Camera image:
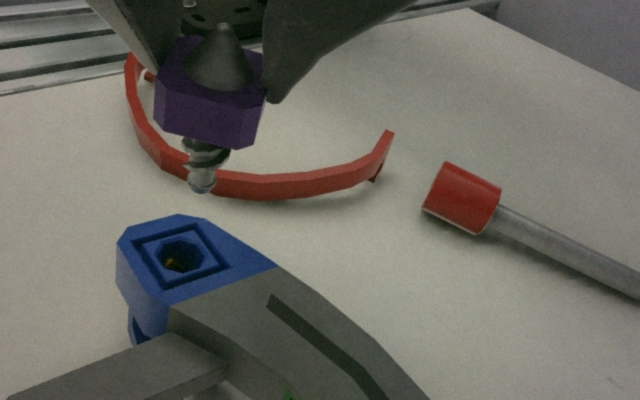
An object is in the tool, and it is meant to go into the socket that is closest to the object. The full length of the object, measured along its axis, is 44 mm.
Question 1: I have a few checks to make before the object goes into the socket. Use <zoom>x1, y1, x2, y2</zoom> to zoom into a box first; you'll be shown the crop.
<zoom>20, 0, 330, 310</zoom>
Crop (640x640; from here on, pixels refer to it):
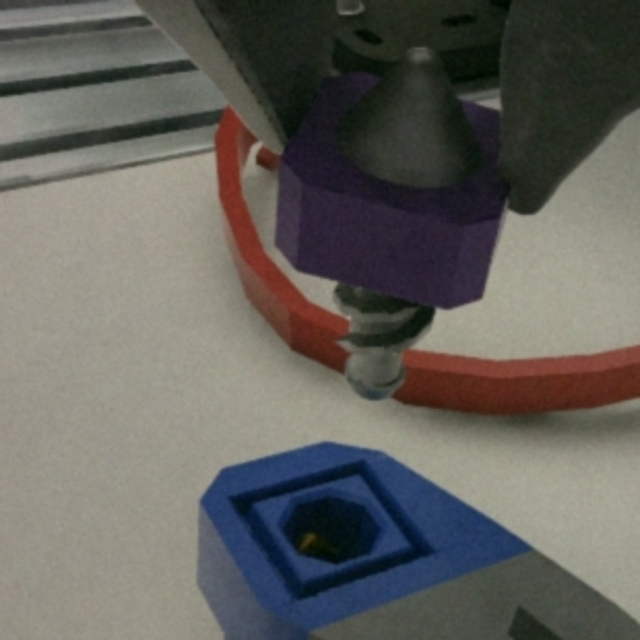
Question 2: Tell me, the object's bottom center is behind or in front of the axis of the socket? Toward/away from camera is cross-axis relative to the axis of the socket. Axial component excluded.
in front
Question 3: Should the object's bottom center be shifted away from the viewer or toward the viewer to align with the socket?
away
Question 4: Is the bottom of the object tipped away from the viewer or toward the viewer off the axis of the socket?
away
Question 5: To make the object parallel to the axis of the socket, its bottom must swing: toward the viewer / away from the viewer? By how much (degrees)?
toward, 7 degrees
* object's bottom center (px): (372,386)
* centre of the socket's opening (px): (333,524)
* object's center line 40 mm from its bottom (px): (418,90)
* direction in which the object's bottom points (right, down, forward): [-0.25, 0.68, 0.69]
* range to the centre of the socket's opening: 16.0 cm
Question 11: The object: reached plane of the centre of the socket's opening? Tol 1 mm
no
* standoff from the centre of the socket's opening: 26.1 mm
